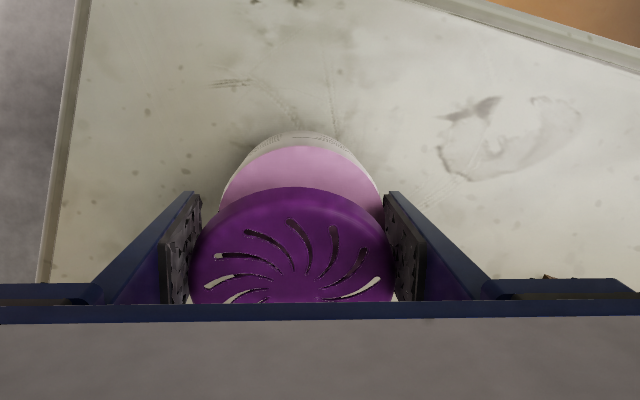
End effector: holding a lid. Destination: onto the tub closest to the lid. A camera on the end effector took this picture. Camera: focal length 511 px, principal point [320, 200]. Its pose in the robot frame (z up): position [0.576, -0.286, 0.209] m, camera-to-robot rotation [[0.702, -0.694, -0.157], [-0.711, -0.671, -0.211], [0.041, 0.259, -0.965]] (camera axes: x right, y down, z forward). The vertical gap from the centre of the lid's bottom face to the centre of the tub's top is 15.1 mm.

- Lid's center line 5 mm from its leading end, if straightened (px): [292, 279]

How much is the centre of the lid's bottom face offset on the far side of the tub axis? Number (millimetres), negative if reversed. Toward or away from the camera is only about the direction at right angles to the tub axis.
8.9

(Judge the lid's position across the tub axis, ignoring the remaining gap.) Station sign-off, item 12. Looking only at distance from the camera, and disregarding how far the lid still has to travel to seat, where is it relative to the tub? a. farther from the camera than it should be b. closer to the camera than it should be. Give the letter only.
a

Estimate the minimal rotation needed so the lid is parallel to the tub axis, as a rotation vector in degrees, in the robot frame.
[-13, 12, 0]
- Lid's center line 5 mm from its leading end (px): [293, 283]
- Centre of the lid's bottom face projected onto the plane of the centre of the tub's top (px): [293, 255]

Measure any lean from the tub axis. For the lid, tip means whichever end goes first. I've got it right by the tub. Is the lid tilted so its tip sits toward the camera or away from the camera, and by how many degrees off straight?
Tip toward the camera, 17°

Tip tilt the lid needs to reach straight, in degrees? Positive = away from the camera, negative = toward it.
+17°
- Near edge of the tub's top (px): [302, 145]

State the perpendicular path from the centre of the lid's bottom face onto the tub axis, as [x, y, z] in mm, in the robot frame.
[8.3, 4.2, 0.0]
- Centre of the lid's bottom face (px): [293, 272]

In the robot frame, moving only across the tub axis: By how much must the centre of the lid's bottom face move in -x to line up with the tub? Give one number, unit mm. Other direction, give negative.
-8.3

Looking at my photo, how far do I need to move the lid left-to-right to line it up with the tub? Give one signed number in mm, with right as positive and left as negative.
+2.7 mm

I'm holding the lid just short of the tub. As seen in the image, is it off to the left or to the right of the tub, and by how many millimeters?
To the left, 2.7 mm

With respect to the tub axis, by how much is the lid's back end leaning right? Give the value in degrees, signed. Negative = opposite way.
1

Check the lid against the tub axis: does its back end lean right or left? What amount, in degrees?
Right, 1 deg
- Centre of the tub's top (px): [301, 230]

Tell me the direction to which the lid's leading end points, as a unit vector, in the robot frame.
[0.20, 0.22, -0.95]
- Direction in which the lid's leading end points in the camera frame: [-0.05, -0.54, 0.84]
